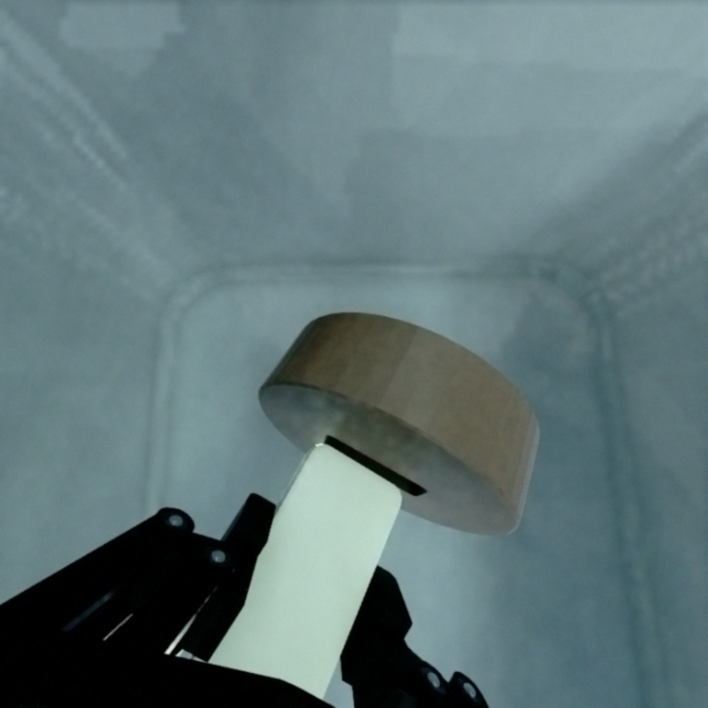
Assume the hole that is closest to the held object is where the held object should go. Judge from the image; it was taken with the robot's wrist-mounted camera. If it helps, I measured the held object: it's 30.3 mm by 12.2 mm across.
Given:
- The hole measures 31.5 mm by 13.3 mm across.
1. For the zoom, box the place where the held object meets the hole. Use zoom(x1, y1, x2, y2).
zoom(170, 338, 540, 708)
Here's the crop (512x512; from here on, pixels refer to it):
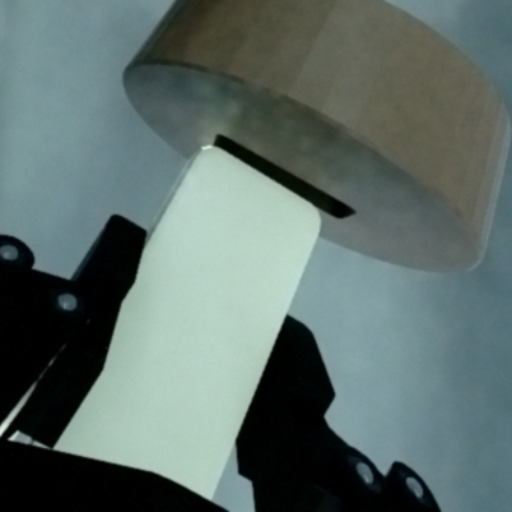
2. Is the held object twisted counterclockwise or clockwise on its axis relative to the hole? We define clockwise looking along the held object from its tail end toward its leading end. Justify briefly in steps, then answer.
Across its leading end, its midline runs from (204, 143) to (315, 211)
Matched to the hole, that would run from (203, 145) to (318, 210)
So it's rolled about 8° clockwise
Final answer: Clockwise
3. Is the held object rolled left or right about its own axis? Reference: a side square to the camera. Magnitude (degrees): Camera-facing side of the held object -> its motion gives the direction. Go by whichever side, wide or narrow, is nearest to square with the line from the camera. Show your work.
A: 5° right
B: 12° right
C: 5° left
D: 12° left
Across its leading end, its midline runs from (204, 143) to (315, 211)
Square to the camera, that would run from (203, 146) to (319, 210)
So it's rolled about 12° right
Final answer: B
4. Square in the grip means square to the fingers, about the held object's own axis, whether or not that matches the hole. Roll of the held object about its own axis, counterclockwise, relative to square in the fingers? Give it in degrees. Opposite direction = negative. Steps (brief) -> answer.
Across its leading end, its midline runs from (204, 143) to (315, 211)
Square in the fingers, that would run from (204, 143) to (313, 211)
So it's rolled about 3° counterclockwise
Final answer: 3
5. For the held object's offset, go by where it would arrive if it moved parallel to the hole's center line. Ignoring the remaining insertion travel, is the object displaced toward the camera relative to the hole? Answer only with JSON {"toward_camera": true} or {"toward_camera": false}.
{"toward_camera": false}
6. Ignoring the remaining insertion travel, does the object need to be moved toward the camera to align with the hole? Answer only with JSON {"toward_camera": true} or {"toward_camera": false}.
{"toward_camera": true}
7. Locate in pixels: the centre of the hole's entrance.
(280, 177)
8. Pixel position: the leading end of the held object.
(259, 177)
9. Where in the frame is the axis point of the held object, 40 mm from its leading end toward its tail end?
(159, 383)
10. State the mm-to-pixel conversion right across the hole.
4.9
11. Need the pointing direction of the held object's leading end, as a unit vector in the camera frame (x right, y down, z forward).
[0.45, -0.76, 0.47]
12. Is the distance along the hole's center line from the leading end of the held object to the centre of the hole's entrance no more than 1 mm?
Yes
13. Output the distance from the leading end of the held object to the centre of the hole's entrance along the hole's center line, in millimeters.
0.8 mm
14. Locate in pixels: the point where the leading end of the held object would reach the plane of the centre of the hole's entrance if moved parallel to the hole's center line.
(261, 174)
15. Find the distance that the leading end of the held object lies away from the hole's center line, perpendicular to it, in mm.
6.2 mm
